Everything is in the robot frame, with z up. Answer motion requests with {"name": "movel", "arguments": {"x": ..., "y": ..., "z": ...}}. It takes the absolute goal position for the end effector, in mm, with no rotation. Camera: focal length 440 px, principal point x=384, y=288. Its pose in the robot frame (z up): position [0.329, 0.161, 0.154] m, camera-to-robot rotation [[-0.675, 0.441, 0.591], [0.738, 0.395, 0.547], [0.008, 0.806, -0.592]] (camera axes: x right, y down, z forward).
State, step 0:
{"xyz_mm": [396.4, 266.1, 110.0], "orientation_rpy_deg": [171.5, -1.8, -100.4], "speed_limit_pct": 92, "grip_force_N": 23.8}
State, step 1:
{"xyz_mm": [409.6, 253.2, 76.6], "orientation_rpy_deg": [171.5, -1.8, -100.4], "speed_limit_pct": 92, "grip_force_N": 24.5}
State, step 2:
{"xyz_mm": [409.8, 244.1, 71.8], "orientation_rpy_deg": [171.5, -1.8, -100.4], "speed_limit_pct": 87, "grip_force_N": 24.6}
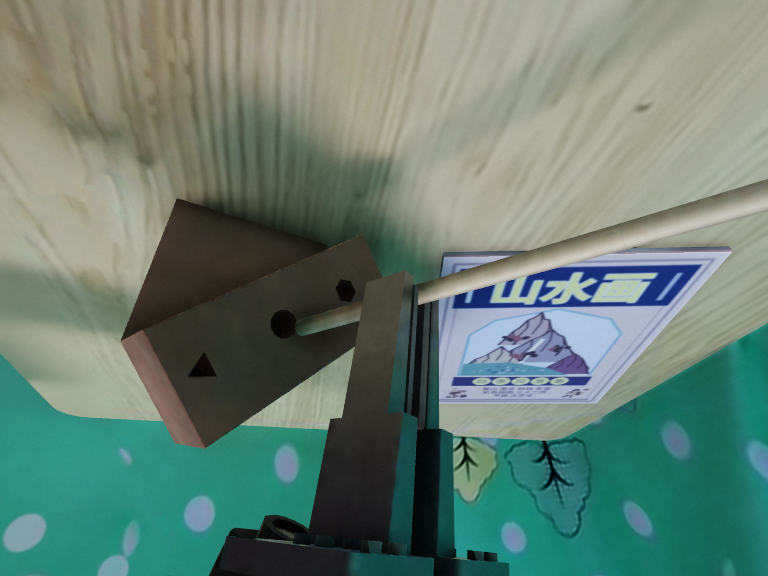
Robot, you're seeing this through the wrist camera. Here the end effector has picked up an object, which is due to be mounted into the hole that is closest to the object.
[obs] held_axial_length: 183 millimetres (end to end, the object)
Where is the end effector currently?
[409.8, 244.1, 71.8]

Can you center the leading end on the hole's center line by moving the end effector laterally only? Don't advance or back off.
{"name": "movel", "arguments": {"x": 409.7, "y": 239.1, "z": 71.5}}
